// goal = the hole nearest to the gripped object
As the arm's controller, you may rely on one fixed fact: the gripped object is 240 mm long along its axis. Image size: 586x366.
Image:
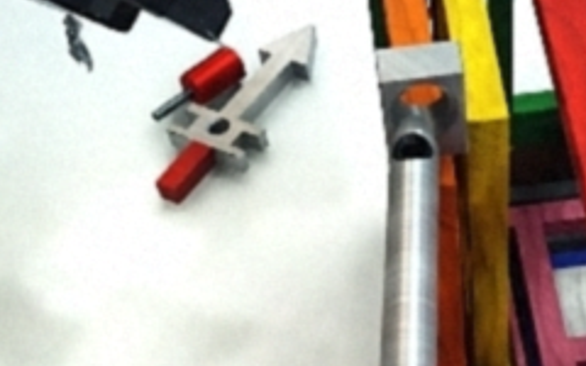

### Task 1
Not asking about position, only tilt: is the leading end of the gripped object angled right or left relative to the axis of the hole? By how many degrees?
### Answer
6° right

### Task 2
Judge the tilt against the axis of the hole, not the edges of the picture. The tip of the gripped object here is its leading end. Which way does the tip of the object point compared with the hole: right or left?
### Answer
Right

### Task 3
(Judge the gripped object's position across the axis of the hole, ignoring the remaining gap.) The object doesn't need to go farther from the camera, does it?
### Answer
No, it doesn't.

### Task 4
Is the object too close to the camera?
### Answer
No.

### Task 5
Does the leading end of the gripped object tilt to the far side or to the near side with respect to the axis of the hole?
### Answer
far side

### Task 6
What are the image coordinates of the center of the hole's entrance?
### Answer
(424, 110)

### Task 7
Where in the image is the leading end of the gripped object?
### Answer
(414, 125)

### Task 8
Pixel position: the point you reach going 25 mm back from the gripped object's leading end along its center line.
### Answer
(411, 231)

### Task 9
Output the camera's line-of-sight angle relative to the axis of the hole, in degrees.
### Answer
40

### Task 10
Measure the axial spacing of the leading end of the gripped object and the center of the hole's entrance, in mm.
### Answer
1.3

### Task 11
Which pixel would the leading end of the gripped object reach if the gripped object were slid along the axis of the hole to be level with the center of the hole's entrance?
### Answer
(414, 119)
